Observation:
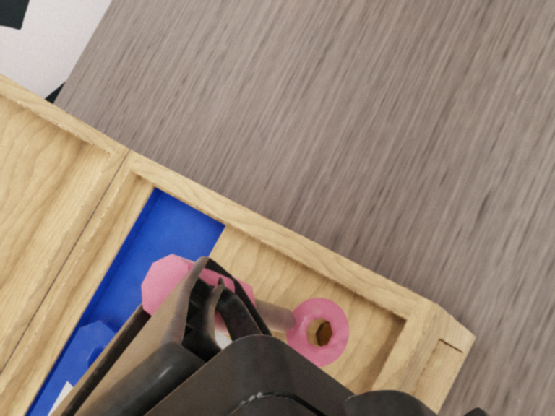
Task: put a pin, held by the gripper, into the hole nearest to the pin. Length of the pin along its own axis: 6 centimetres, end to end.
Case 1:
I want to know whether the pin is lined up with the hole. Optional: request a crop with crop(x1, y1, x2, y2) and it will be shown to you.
crop(250, 250, 410, 410)
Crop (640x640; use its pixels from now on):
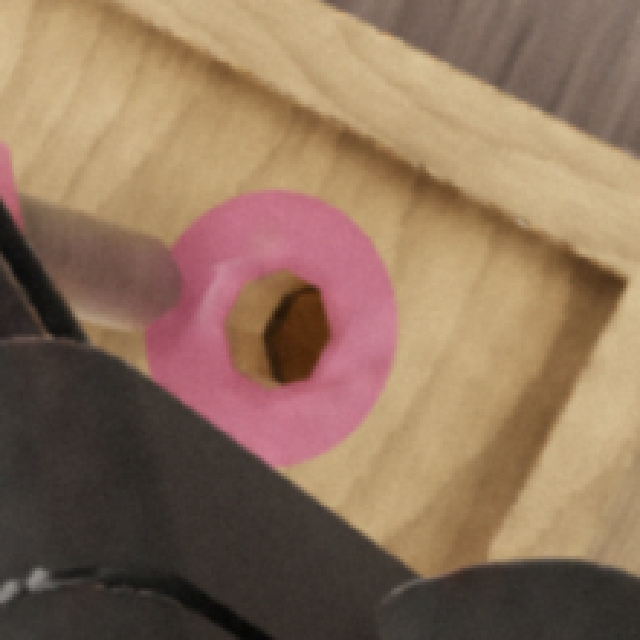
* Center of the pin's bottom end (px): (157, 286)
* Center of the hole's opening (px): (267, 326)
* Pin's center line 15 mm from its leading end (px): (60, 259)
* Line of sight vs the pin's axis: 31°
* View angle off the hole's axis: 24°
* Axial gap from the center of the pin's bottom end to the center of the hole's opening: 1.4 mm
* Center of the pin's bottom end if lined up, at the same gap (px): (260, 324)
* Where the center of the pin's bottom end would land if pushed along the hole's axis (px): (164, 289)
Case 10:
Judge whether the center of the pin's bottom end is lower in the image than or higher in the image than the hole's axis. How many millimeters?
Higher, 0.3 mm
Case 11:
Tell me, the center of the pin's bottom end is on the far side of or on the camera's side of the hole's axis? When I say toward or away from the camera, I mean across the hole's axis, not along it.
Far side
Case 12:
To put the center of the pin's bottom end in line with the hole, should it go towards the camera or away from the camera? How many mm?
Towards, 9.8 mm
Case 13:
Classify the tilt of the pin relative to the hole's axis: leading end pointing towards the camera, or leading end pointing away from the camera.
Towards
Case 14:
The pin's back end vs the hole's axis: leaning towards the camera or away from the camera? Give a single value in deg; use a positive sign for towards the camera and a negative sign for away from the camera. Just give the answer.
-4
